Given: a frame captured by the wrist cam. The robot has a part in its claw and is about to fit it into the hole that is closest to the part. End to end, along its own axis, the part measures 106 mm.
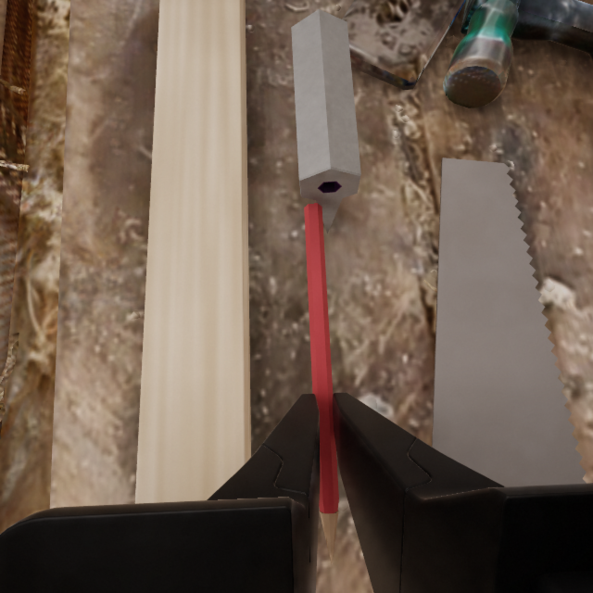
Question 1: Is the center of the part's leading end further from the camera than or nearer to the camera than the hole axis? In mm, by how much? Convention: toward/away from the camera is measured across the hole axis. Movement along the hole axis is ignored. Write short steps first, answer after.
Leading end at (313, 207), hole at (329, 187)
Gap along the axis ≈ 2.5 mm
Pushed straight in, it lands at (312, 200)
Its miss has a component of 11.3 px further from the camera
Scale that way ≈ 1.48 px/mm
Offset = 11.3 / 1.48 = 7.6 mm
=> further, 7.6 mm
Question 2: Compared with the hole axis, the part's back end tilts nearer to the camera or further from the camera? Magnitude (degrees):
nearer, 1 degree
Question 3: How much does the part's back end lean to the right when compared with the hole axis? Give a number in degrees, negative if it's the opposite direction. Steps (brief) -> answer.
Leading end at (313, 207)
50 mm back along its center line: (320, 358)
If it were straight, that would be at (322, 358)
The difference has a component of 1.1 px to the left
At about 3.29 px/mm, that's 1.1 / 3.29 = 0.3 mm
Its back end leans asin(0.3 / 50) = 0° that way
=> 0
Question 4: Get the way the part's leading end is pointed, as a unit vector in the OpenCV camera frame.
[-0.04, -0.97, 0.23]
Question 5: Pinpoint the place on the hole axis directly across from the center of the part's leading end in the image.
(330, 194)
